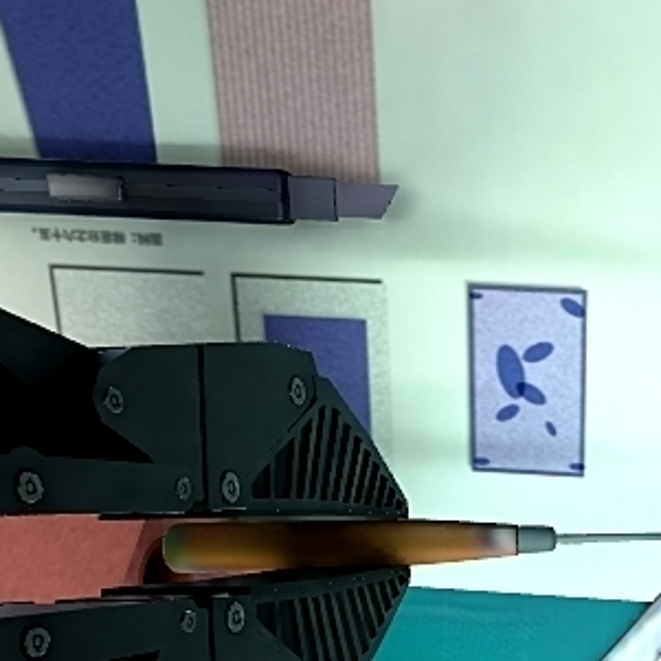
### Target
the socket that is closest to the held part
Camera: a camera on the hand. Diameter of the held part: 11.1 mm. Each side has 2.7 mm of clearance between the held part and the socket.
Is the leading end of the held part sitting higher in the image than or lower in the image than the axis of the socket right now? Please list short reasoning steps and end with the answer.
Leading end at (172, 548), socket at (166, 578)
Gap along the axis ≈ 3.1 mm
Pushed straight in, it lands at (158, 547)
Its miss has a component of 31.0 px up in the image
Scale that way ≈ 4.43 px/mm
Offset = 31.0 / 4.43 = 7.0 mm
Answer: Higher
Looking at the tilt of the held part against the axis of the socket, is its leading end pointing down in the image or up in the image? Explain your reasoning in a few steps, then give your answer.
Leading end at (172, 548)
50 mm back along its center line: (398, 542)
If it were straight, that would be at (390, 558)
The difference has a component of 16.8 px up in the image
At about 4.47 px/mm, that's 16.8 / 4.47 = 3.8 mm
Its rear end leans asin(3.8 / 50) = 4° that way, so its leading end points down in the image
Answer: Down
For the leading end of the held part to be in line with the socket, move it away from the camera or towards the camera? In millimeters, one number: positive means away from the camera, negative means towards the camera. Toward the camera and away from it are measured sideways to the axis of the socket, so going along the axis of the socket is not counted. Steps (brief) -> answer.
Leading end at (172, 548), socket at (166, 578)
Gap along the axis ≈ 3.1 mm
Pushed straight in, it lands at (158, 547)
Its miss has a component of 10.1 px towards the camera
Scale that way ≈ 2.76 px/mm
Offset = 10.1 / 2.76 = 3.7 mm
Answer: 3.7
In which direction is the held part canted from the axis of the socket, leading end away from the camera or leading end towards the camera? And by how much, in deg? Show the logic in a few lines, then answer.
If it were straight, the held part would be seen about 58° from end-on
It's seen about 64° from end-on
Its rear end leans 64 - 58 = 6° away from the camera, so its leading end points towards the camera
Answer: Towards, 6°
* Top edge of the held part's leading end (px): (171, 523)
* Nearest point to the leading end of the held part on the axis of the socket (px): (179, 579)
